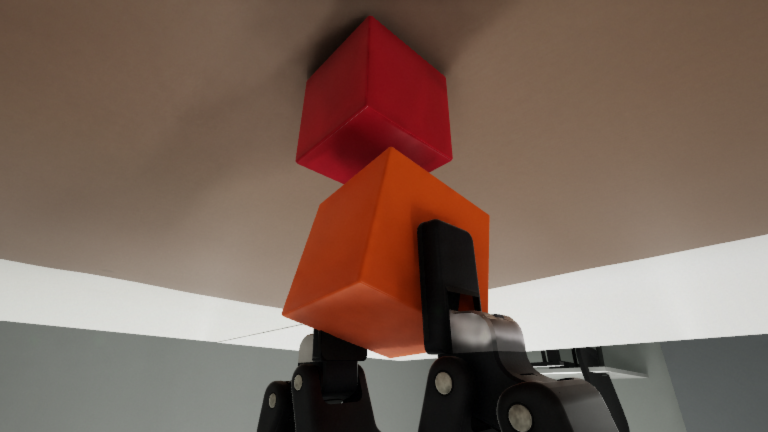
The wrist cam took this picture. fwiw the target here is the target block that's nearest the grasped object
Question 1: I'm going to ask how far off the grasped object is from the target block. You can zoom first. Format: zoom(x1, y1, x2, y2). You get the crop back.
zoom(120, 0, 510, 390)
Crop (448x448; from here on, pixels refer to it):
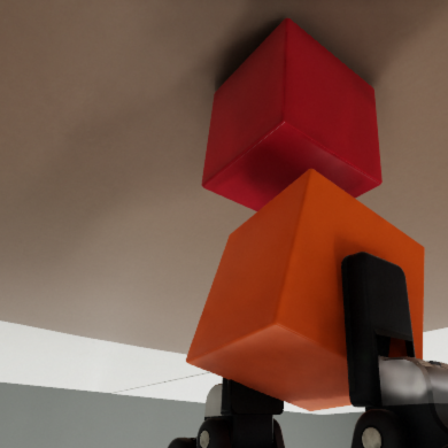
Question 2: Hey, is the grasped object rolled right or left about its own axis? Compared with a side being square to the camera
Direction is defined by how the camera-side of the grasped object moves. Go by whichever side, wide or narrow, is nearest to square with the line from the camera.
Right
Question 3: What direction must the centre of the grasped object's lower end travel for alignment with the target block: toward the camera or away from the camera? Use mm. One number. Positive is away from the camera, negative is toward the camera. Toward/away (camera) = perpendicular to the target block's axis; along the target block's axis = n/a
-1
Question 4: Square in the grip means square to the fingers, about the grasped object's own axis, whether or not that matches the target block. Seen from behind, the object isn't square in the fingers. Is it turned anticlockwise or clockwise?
anticlockwise
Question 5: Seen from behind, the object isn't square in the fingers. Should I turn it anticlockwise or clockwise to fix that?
clockwise
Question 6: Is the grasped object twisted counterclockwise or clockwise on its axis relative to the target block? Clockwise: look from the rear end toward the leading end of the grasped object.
Counterclockwise
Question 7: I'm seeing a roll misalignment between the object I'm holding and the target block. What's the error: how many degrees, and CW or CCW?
6° CCW
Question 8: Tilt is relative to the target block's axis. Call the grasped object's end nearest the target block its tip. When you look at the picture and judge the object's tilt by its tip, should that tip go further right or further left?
The tip should go further left.
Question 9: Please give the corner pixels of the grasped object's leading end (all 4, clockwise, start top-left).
(228, 233), (311, 165), (426, 246), (330, 290)
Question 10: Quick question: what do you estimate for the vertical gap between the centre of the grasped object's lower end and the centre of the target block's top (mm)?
22
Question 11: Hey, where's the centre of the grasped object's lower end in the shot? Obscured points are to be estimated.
(322, 240)
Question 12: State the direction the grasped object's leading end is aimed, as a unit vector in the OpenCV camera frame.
[0.18, -0.80, 0.57]
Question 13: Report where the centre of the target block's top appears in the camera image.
(291, 186)
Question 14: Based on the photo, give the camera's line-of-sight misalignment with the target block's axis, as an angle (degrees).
56
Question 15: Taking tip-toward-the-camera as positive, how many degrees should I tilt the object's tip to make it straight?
9 degrees
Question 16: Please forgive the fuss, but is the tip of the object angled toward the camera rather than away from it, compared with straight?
No
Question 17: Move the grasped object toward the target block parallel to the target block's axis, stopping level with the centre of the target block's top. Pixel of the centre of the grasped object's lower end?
(322, 188)
